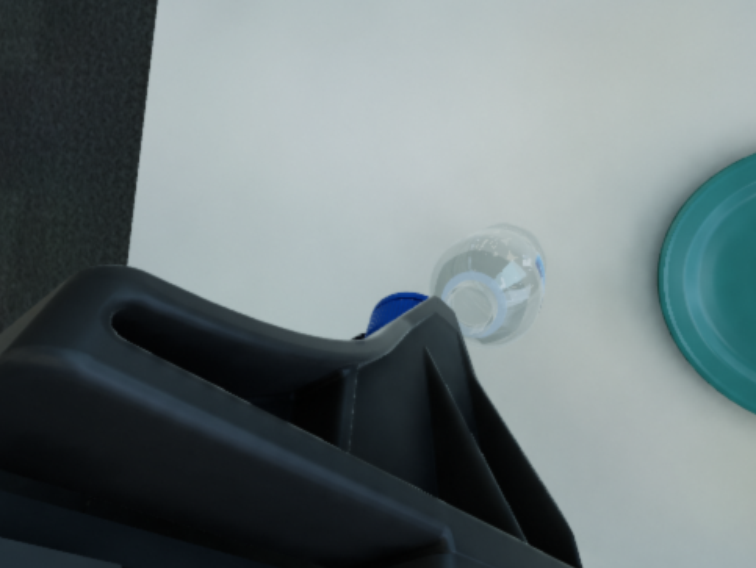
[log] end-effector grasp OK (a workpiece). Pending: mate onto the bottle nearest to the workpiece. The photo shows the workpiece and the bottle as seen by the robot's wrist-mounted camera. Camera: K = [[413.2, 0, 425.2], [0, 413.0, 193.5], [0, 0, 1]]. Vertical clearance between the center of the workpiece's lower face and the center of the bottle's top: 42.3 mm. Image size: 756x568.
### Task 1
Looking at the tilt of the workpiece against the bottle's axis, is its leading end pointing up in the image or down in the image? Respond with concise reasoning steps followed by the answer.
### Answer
Leading end at (411, 324)
10 mm back along its center line: (407, 345)
If it were straight, that would be at (401, 333)
The difference has a component of 11.9 px down in the image
At about 2.89 px/mm, that's 11.9 / 2.89 = 4.1 mm
Its rear end leans asin(4.1 / 10) = 24° that way, so its leading end points up in the image
=> up

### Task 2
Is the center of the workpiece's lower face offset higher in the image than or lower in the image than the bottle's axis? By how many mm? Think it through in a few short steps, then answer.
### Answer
Leading end at (411, 324), bottle at (467, 312)
Gap along the axis ≈ 42.3 mm
Pushed straight on, it lands at (443, 295)
Its miss has a component of 14.8 px up in the image
Scale that way ≈ 2.17 px/mm
Offset = 14.8 / 2.17 = 6.8 mm
=> 6.8 mm higher

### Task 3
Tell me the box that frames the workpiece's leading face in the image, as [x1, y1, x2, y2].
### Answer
[371, 291, 452, 354]

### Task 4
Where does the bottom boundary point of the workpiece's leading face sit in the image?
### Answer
(414, 354)

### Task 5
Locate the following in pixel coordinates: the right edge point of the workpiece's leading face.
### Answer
(452, 323)

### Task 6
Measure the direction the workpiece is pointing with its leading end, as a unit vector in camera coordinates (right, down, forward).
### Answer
[0.11, -0.43, 0.90]

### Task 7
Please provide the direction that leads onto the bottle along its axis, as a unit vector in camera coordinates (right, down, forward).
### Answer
[0.32, -0.02, 0.95]
